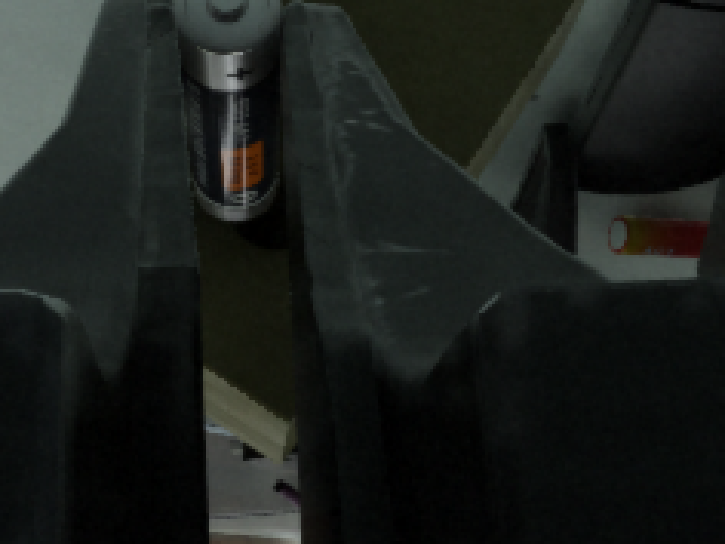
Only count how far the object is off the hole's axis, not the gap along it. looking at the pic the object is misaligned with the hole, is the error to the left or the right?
to the left
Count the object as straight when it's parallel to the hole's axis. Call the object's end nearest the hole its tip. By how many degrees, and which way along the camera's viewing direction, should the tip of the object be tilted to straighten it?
5° away from the camera
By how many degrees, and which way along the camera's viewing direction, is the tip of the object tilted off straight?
5° toward the camera
